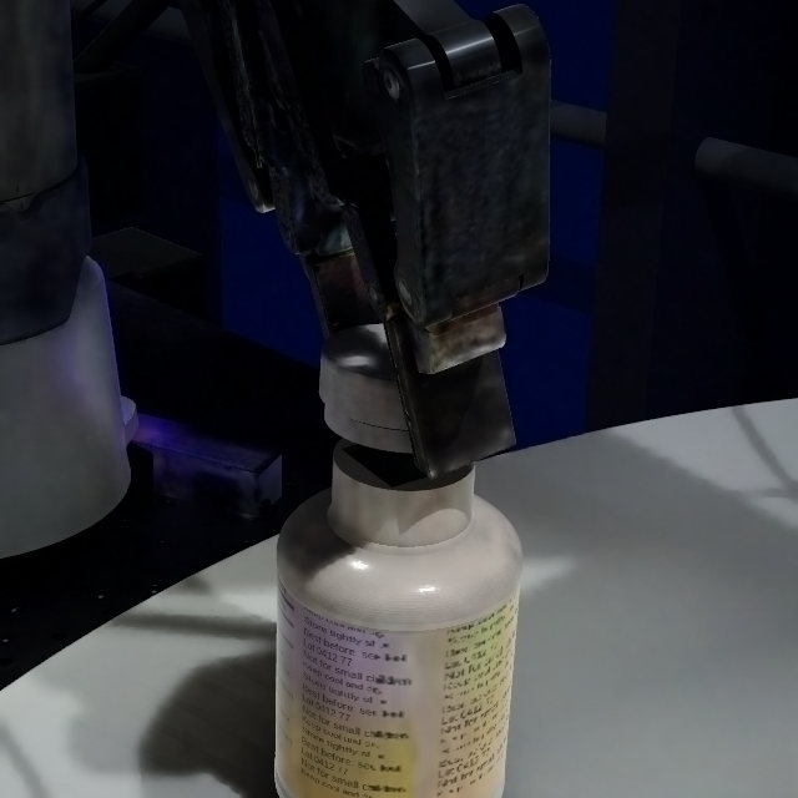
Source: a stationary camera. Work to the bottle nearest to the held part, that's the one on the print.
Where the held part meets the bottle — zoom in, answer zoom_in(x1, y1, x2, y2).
zoom_in(250, 300, 540, 590)
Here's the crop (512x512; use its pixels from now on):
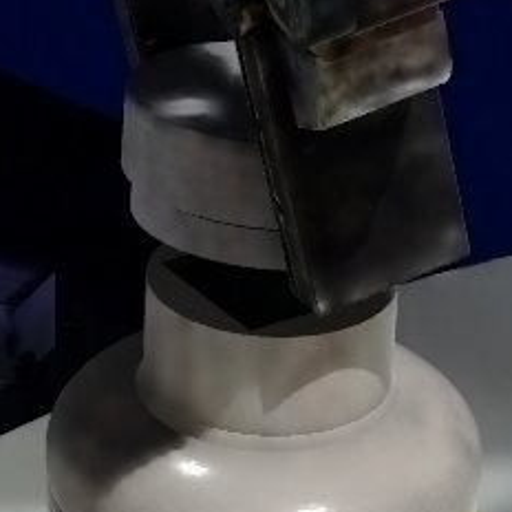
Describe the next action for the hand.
Tilt the held part's upper end 5.0 degrees closer to the camera, pivoting on its lower end. Move the held part 4.1 mm closer to the camera. Then push it straight on.
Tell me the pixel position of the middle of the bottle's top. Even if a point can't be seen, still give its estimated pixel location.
[272, 275]
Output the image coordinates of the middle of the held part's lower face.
[273, 212]
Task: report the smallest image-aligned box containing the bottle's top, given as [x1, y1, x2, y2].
[146, 217, 397, 337]
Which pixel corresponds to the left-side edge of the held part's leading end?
[130, 201]
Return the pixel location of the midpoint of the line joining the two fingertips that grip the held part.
[309, 222]
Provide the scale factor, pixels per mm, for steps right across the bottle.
7.9
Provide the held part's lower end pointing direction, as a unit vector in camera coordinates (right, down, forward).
[-0.07, 0.93, 0.37]
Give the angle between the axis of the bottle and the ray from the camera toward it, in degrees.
61.7 degrees
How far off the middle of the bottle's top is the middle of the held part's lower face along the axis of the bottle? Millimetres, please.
6.7 mm
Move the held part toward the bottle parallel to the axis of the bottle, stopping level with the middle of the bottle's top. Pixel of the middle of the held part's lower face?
[271, 259]
